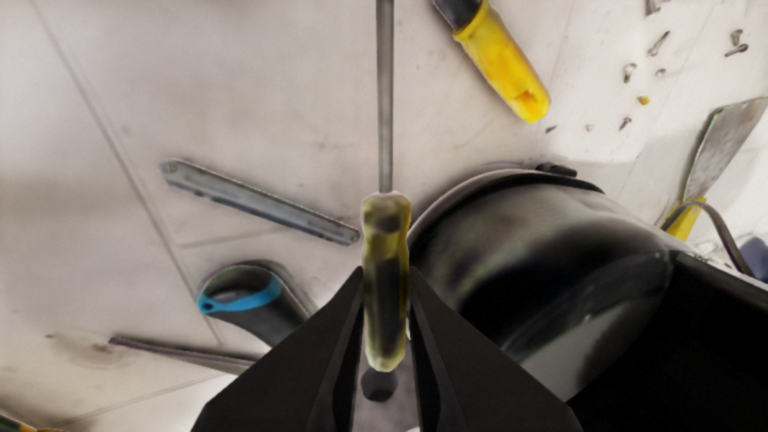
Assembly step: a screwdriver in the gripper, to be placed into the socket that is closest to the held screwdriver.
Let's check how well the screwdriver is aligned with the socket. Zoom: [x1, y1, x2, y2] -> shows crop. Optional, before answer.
[290, 212, 510, 432]
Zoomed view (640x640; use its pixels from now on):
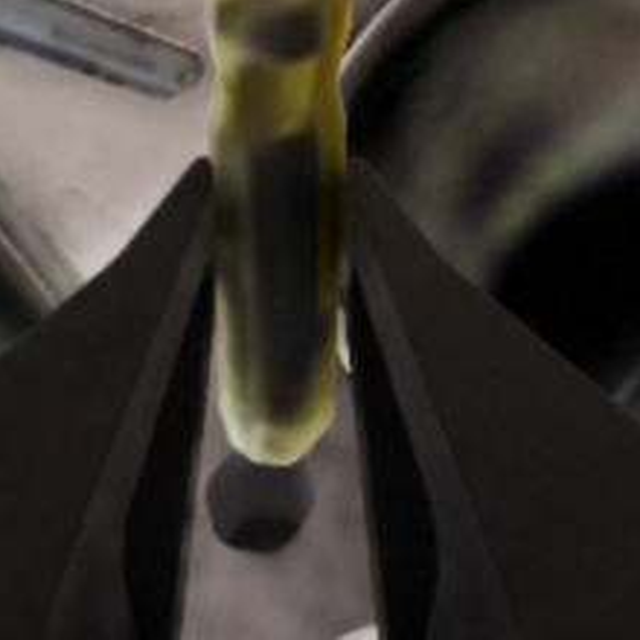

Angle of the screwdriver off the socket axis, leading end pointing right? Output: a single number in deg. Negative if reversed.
-1

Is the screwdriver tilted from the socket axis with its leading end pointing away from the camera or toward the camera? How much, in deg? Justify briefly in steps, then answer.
Leading end at (276, 433)
50 mm back along its center line: (275, 198)
If it were straight, that would be at (270, 231)
The difference has a component of 35.1 px away from the camera
At about 5.05 px/mm, that's 35.1 / 5.05 = 7.0 mm
Its tail end leans asin(7.0 / 50) = 8° that way, so its leading end points toward the camera
So: Toward, 8°

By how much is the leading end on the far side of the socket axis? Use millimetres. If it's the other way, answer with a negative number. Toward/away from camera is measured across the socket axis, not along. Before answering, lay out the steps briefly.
Leading end at (276, 433), socket at (260, 493)
Gap along the axis ≈ 39.8 mm
Pushed straight in, it lands at (280, 547)
Its miss has a component of 55.2 px toward the camera
Scale that way ≈ 5.2 px/mm
Offset = 55.2 / 5.2 = 10.6 mm
So: -10.6
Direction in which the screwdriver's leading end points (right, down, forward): [0.00, 0.92, 0.38]
